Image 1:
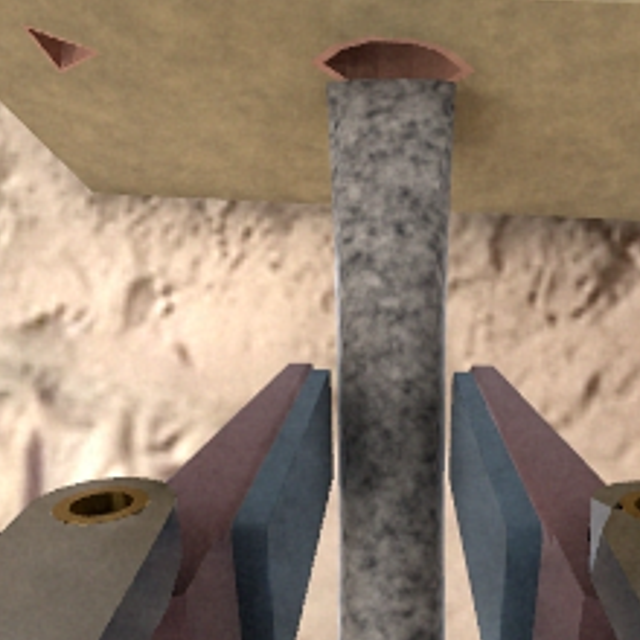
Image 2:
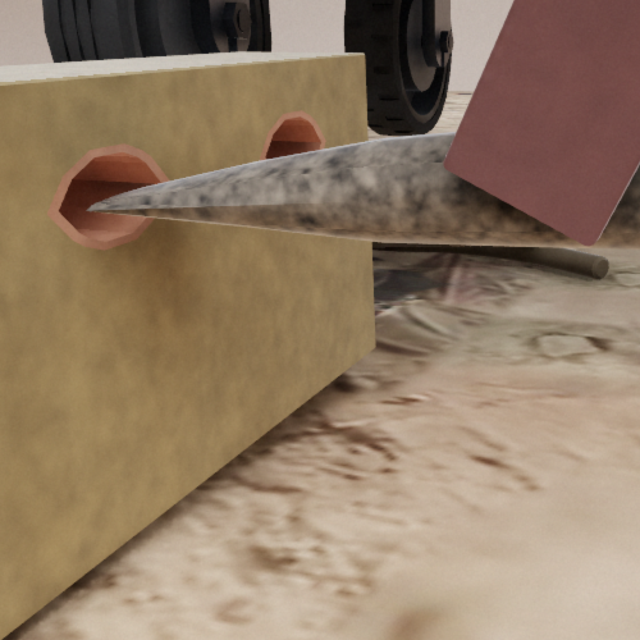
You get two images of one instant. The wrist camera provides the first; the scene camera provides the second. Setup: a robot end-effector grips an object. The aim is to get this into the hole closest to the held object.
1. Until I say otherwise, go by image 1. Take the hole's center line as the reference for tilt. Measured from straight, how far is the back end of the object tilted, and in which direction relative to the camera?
4°, toward the camera

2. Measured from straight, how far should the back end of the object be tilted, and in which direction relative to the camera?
4°, away from the camera

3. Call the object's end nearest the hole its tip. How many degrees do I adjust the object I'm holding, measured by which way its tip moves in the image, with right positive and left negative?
3°

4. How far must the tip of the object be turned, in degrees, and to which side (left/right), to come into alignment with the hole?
3 degrees, right
